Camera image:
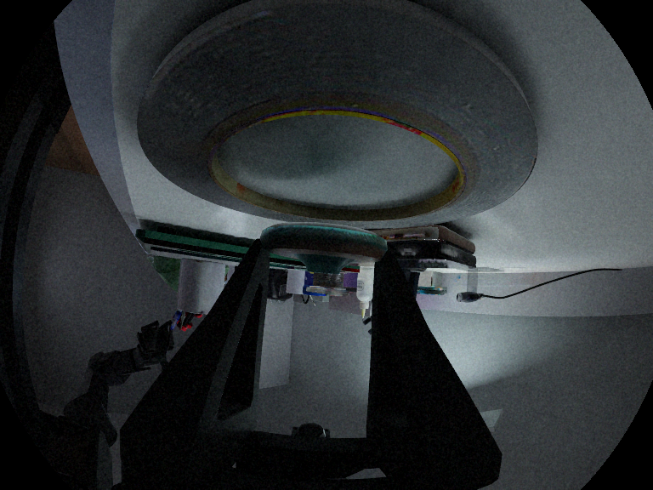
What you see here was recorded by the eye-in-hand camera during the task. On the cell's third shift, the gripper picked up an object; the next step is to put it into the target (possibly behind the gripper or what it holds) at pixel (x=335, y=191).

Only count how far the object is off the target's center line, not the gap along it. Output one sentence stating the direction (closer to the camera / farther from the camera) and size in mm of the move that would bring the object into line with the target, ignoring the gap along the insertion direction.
Move it 8 mm closer to the camera.
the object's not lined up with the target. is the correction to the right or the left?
to the right
